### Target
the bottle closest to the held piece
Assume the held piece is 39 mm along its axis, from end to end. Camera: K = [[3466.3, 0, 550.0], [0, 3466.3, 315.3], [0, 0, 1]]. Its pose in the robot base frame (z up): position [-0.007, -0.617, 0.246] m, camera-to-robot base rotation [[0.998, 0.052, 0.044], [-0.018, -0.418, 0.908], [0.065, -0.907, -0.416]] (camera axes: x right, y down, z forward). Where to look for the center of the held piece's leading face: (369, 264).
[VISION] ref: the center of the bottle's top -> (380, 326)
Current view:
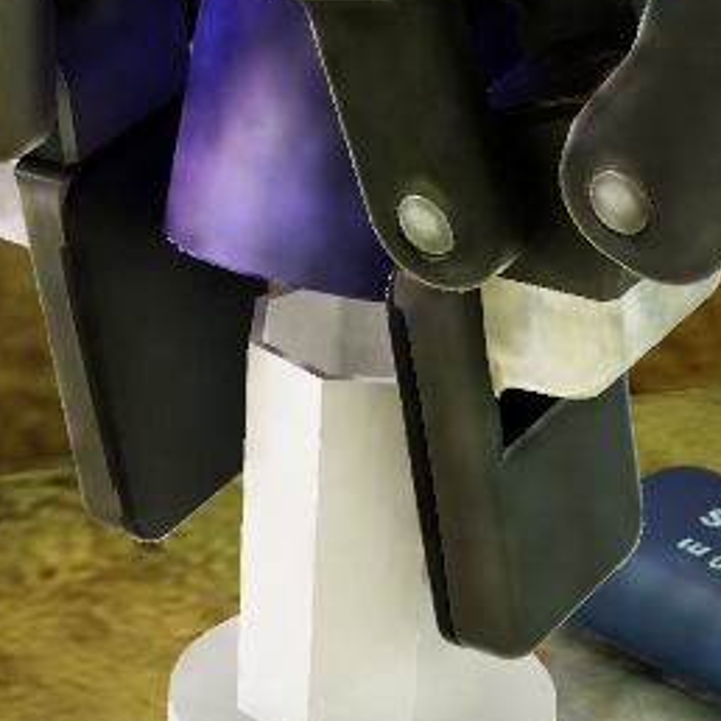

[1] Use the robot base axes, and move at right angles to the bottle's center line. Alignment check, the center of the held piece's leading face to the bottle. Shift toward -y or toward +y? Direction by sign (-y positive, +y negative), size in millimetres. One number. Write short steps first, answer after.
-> Move to the right ≈ 1.2 mm, along [1.00, 0.01, 0.00]
Move away from the viewer ≈ 1.9 mm, along [-0.01, 1.00, 0.00]
y: 1.2 × 0.01 + 1.9 × 1.0 = 1.9 mm
So: -1.9
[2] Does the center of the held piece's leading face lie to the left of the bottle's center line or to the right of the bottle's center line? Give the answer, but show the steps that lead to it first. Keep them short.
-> Leading end at (369, 264), bottle at (380, 326)
Gap along the axis ≈ 6.6 mm
Pushed straight on, it lands at (366, 335)
Its miss has a component of 14.2 px to the left
Scale that way ≈ 11.69 px/mm
Offset = 14.2 / 11.69 = 1.2 mm
So: Left
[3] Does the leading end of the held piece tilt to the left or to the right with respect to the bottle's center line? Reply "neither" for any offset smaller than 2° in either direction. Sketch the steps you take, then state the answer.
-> Leading end at (369, 264)
10 mm back along its center line: (387, 148)
If it were straight, that would be at (374, 154)
The difference has a component of 13.0 px to the right
At about 11.95 px/mm, that's 13.0 / 11.95 = 1.1 mm
Its top leans asin(1.1 / 10) = 6° that way, so its leading end points to the left
So: Left
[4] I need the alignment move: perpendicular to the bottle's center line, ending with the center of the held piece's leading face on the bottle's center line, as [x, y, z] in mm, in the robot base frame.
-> [1.2, 1.9, 0.0]
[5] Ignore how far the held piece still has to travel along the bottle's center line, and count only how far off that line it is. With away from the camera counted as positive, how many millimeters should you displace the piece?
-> 1.9 mm
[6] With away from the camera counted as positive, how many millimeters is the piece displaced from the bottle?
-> -1.9 mm
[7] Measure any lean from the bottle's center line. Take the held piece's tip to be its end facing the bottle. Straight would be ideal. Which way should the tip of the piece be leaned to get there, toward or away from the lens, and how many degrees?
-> Away from the lens, 14°
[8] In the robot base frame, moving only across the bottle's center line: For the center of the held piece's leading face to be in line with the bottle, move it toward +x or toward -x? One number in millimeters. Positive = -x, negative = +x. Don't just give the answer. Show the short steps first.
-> Move to the right ≈ 1.2 mm, along [1.00, 0.01, 0.00]
Move away from the viewer ≈ 1.9 mm, along [-0.01, 1.00, 0.00]
x: 1.2 × 1.0 + 1.9 × -0.01 = 1.2 mm
So: -1.2
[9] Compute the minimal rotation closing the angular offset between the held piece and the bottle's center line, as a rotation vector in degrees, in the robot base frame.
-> [14, -6, 0]
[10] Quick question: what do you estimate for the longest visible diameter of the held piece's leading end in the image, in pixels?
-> 417 px
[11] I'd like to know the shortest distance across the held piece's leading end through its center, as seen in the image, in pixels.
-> 71 px
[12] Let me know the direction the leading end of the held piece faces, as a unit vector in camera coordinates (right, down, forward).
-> [-0.17, 0.97, 0.18]
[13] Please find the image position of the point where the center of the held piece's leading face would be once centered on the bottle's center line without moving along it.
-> (384, 255)
